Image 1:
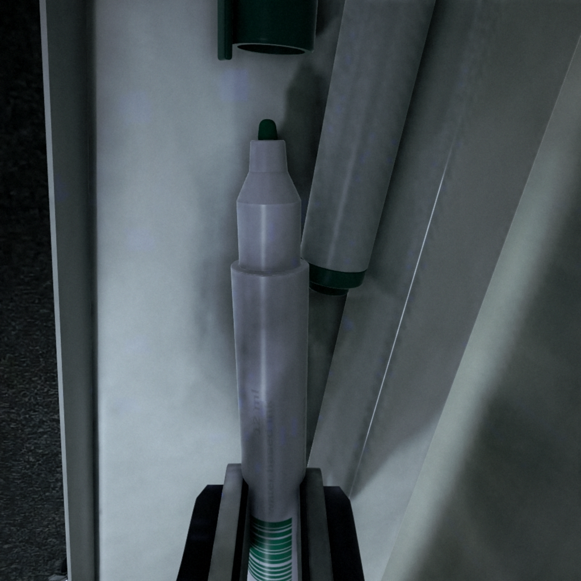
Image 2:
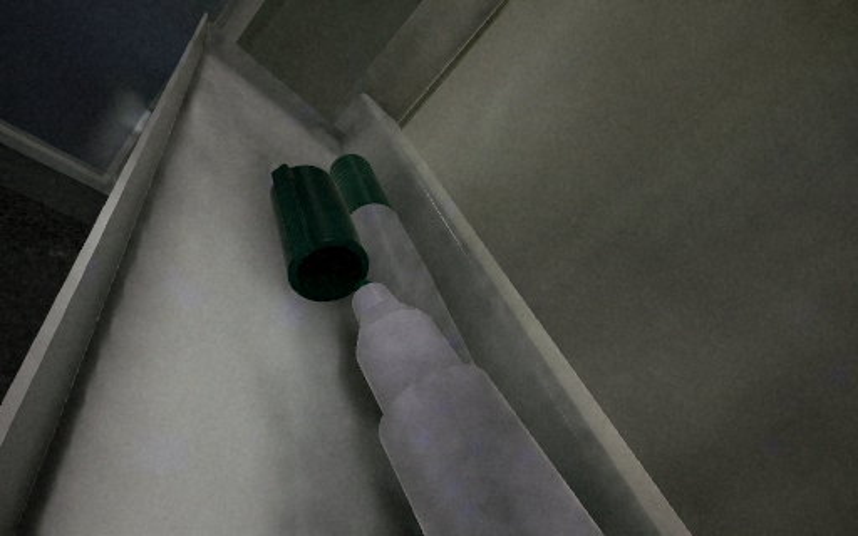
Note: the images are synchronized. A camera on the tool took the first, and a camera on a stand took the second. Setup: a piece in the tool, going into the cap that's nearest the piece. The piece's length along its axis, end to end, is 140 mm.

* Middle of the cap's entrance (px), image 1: (271, 49)
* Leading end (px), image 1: (267, 119)
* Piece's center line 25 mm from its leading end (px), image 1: (269, 241)
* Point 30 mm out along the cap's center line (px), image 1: (265, 196)
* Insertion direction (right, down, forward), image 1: [0.07, -0.91, -0.40]
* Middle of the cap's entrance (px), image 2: (330, 272)
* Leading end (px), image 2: (362, 284)
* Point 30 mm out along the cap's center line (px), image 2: (367, 383)
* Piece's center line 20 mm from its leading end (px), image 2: (406, 359)
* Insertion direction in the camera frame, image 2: [-0.35, -0.61, 0.70]
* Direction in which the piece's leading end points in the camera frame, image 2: [-0.45, -0.56, 0.70]
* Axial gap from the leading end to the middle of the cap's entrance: 13.0 mm
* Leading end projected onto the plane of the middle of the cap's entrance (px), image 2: (346, 244)
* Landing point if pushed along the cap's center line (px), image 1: (270, 44)
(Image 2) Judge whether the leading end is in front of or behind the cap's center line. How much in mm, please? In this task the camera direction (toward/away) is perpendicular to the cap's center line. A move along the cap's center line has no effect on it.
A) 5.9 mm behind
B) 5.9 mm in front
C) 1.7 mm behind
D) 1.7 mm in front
B
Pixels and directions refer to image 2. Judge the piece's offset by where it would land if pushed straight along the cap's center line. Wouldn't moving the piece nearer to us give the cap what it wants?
No
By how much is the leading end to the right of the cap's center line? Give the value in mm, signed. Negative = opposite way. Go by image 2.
5.0
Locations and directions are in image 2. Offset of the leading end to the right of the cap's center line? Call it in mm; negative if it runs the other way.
5.0
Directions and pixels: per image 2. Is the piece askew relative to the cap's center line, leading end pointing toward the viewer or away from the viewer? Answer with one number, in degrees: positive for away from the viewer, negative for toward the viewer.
1
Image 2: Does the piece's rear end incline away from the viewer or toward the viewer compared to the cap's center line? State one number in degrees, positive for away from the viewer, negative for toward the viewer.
-1
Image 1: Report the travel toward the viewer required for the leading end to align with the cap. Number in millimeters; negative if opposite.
-7.7
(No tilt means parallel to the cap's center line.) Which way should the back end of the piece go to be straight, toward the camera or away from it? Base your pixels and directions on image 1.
Away from the camera, by 5°.
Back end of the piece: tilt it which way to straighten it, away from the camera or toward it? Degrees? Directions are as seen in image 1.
Away from the camera, 5°
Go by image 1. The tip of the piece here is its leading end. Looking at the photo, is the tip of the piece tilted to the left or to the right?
To the left.
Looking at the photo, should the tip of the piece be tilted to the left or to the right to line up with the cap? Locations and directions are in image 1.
To the right.
